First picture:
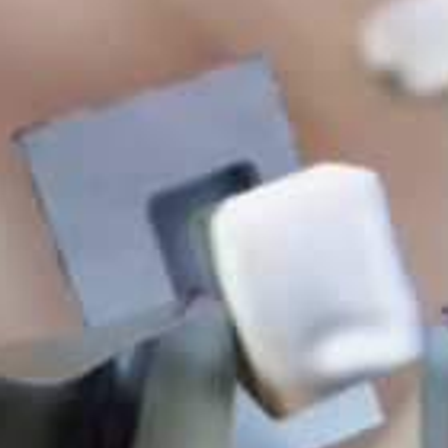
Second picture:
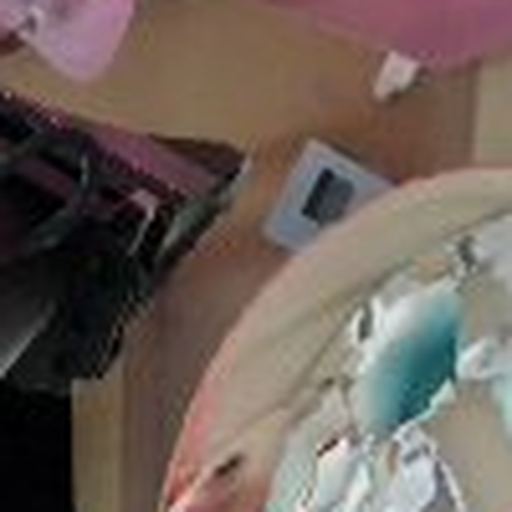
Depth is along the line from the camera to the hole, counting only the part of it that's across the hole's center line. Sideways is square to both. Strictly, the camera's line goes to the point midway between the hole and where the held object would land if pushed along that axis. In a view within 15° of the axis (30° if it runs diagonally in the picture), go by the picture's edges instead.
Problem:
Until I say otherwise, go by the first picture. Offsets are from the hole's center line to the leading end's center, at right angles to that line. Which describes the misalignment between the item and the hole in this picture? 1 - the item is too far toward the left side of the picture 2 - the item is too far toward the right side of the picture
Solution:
1
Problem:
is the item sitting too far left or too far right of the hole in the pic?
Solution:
too far left
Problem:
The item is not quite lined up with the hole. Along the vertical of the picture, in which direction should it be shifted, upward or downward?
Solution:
Downward
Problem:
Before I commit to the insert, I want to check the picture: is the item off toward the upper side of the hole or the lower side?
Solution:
It's off toward the upper side in the picture.
